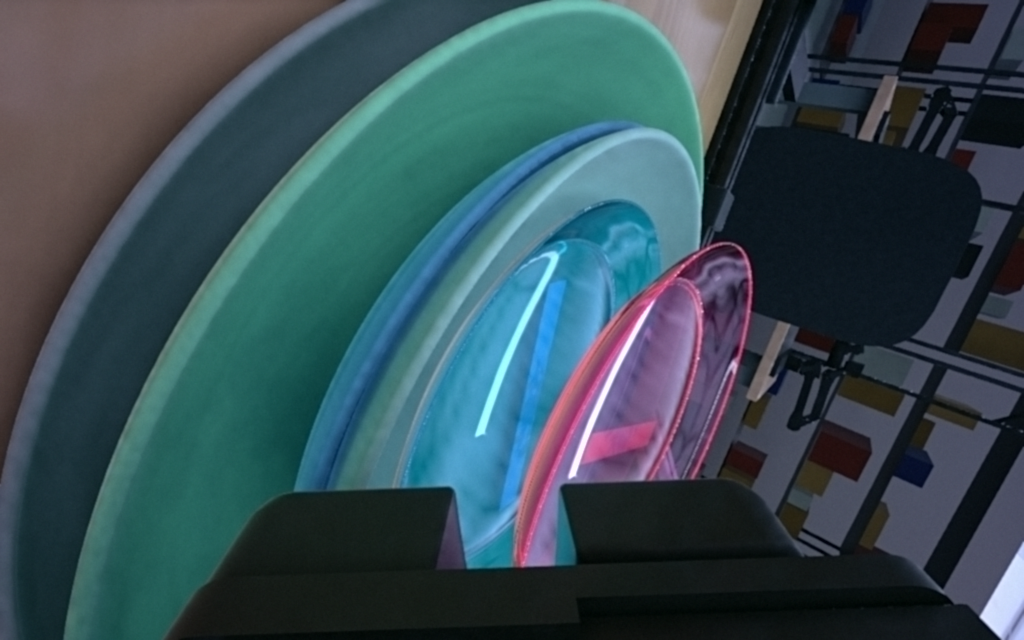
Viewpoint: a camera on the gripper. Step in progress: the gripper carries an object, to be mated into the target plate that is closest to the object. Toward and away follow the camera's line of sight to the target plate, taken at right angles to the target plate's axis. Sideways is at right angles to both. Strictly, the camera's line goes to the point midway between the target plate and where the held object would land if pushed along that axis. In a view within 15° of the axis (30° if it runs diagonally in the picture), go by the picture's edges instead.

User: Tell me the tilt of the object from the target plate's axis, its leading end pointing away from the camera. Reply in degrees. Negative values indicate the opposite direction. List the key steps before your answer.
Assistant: If it were straight, the object would be seen about 77° from end-on
It's seen about 72° from end-on
Its tail end leans 77 - 72 = 5° towards the camera, so its leading end points away from the camera
Answer: 5
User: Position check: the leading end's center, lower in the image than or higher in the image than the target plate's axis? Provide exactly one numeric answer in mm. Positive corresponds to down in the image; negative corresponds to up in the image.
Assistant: -8.8
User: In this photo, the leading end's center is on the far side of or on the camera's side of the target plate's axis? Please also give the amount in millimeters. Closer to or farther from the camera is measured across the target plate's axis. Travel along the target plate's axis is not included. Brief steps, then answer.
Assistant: Leading end at [622, 435], target plate at [574, 437]
Gap along the axis ≈ 7.6 mm
Pushed straight in, it lands at [605, 426]
Its miss has a component of 22.2 px away from the camera
Scale that way ≈ 0.81 px/mm
Offset = 22.2 / 0.81 = 27.4 mm
Answer: Far side, 27.4 mm
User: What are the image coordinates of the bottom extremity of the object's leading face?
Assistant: [543, 593]
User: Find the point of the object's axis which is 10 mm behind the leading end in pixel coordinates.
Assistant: [646, 448]
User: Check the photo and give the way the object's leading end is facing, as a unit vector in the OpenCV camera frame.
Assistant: [-0.75, -0.34, 0.57]
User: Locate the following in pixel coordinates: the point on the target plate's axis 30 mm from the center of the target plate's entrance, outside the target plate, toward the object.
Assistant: [657, 483]
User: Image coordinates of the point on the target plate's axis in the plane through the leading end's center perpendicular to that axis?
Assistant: [594, 448]
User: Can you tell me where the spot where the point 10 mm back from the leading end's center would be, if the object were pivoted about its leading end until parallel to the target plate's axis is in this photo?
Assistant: [647, 448]
